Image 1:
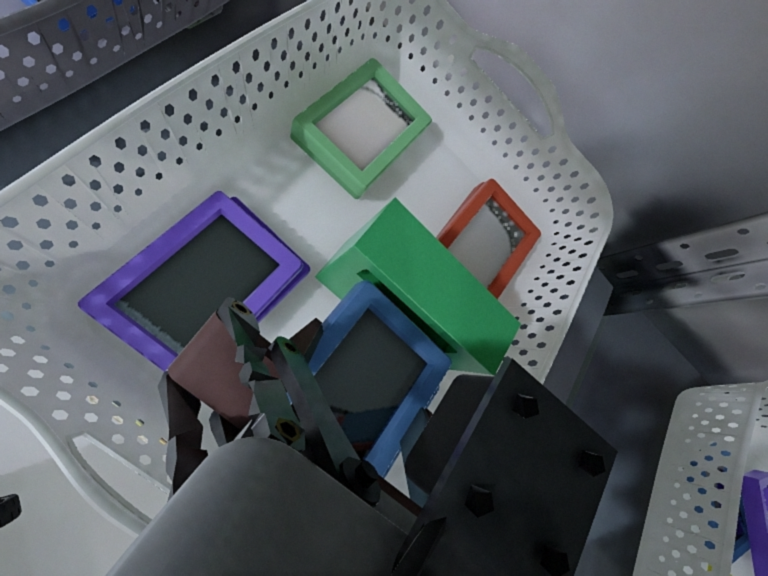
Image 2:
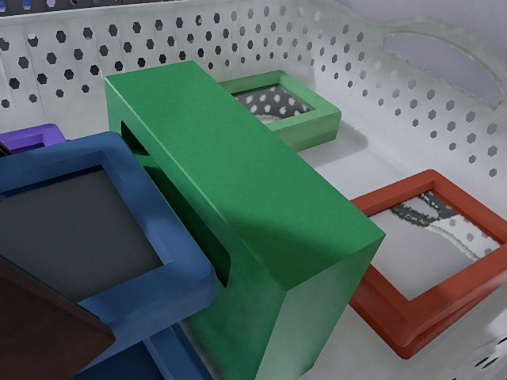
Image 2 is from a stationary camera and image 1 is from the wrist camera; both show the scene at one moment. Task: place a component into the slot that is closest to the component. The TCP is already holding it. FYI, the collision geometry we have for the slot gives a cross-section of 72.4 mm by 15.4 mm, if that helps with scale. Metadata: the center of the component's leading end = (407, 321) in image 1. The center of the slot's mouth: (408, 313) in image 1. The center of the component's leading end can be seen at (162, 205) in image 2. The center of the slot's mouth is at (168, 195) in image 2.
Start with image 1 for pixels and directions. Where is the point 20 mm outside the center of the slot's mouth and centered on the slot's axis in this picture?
(388, 342)
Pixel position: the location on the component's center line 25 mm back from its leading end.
(381, 357)
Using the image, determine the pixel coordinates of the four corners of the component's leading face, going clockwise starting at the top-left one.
(358, 280), (368, 277), (455, 361), (441, 359)
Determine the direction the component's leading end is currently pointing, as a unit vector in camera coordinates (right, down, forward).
[0.58, -0.73, 0.37]
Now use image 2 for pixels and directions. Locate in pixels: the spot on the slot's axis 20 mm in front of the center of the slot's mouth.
(109, 216)
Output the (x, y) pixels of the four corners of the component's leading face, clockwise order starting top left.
(117, 126), (222, 273), (216, 300), (119, 156)
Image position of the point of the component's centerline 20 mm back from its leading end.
(101, 227)
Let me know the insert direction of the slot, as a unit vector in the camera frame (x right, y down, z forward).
[0.80, -0.32, 0.52]
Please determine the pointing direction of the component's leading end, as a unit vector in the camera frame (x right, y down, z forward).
[0.81, -0.31, 0.50]
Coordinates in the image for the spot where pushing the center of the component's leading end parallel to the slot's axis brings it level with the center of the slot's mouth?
(172, 201)
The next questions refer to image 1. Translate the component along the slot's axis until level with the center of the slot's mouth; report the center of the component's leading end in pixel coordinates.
(410, 316)
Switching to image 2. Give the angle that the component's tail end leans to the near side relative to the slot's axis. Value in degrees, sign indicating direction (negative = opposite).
-1
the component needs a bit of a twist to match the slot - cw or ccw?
ccw
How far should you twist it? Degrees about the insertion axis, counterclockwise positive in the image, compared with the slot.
+2
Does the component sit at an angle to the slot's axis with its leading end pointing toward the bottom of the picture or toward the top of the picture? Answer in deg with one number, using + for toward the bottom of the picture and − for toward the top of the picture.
1
